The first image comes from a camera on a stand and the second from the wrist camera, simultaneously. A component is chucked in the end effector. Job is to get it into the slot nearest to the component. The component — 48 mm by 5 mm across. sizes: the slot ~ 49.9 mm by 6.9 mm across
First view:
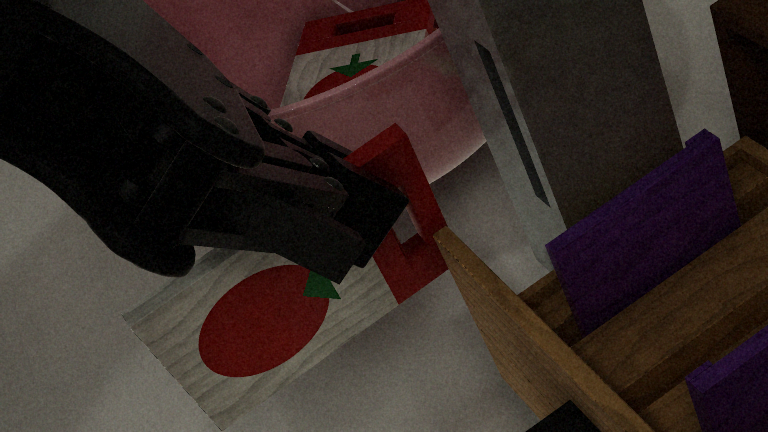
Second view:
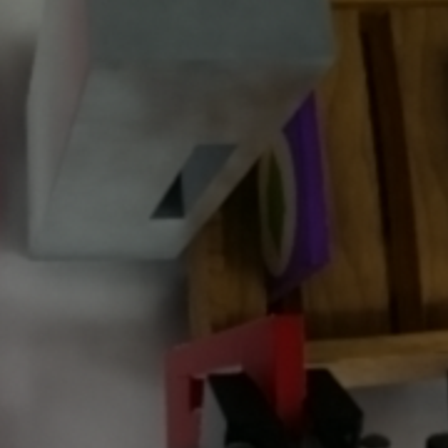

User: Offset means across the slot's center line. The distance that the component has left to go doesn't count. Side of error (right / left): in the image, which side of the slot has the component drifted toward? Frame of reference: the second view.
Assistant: Right

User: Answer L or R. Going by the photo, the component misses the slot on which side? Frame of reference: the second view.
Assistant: R
